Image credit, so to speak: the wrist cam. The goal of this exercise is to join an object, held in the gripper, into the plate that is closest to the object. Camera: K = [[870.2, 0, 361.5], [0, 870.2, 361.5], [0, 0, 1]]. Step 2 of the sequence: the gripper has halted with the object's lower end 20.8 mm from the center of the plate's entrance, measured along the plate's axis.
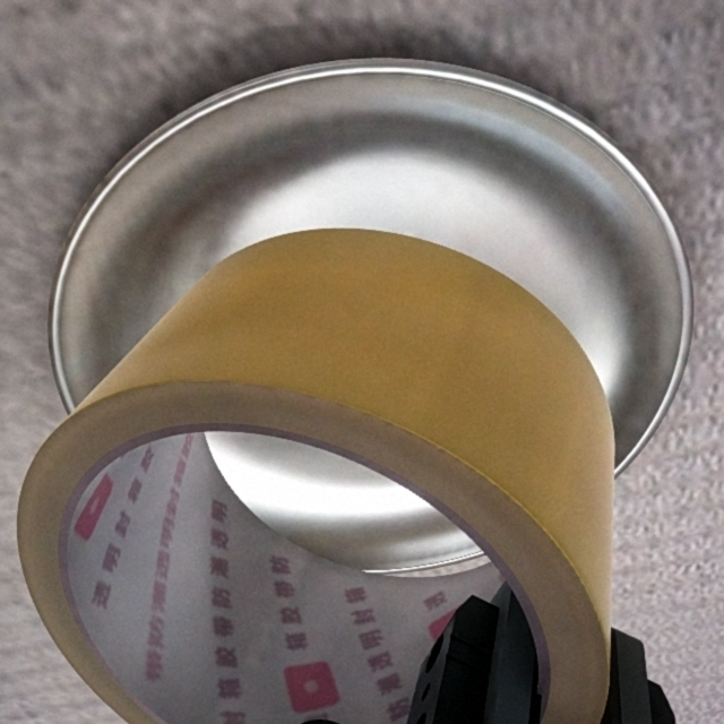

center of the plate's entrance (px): [373, 376]
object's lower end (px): [373, 437]
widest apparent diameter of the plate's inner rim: 620 px
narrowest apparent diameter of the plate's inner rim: 490 px
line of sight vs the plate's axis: 39°
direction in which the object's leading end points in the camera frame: [0.25, -0.50, 0.83]
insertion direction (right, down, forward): [-0.03, -0.62, 0.79]
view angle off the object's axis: 39°
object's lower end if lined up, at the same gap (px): [378, 441]
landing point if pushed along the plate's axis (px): [369, 372]
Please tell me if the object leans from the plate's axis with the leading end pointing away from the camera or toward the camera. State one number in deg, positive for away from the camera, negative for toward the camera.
8
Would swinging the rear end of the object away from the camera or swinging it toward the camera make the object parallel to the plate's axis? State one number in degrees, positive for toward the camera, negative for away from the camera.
-8
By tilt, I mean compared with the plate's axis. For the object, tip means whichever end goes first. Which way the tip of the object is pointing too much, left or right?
It points too much to the right.
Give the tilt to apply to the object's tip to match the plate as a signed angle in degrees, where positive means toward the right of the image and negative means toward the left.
-16°
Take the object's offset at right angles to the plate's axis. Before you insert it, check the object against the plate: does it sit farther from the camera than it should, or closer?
Closer
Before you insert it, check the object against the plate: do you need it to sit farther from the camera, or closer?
Farther
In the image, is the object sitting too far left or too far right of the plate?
Left
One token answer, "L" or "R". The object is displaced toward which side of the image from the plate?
L
